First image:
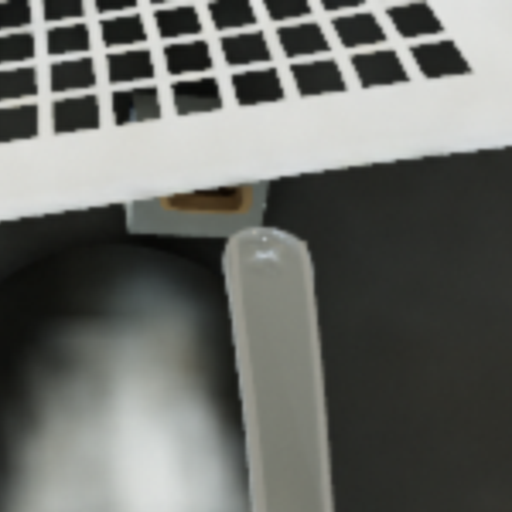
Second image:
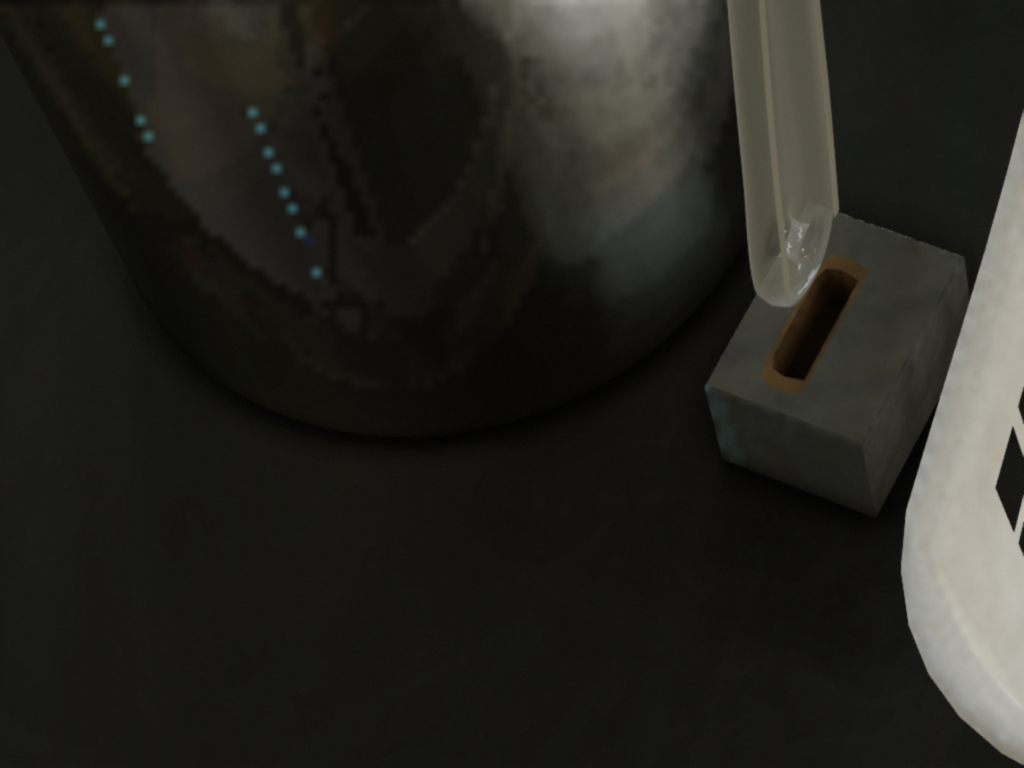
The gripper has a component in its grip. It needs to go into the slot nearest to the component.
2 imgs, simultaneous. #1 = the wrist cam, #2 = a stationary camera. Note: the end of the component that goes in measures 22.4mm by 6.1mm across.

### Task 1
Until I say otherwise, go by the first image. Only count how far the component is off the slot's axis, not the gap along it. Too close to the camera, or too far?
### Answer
Too close.

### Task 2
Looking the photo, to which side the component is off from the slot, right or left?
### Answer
Right

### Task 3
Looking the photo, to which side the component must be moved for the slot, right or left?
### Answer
Left

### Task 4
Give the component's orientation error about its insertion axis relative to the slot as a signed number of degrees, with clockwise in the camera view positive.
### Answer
-2°

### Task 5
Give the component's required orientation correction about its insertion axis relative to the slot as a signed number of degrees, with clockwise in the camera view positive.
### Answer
2°

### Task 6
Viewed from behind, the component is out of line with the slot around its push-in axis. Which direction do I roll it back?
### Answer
Clockwise

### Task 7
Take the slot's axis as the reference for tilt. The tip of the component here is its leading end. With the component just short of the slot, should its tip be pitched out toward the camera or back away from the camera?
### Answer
Out toward the camera

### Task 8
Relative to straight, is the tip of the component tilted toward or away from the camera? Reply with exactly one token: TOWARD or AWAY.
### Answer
AWAY

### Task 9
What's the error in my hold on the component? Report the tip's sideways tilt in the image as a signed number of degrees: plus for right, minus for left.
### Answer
4°

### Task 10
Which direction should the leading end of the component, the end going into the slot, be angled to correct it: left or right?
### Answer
left

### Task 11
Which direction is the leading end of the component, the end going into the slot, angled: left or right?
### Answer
right
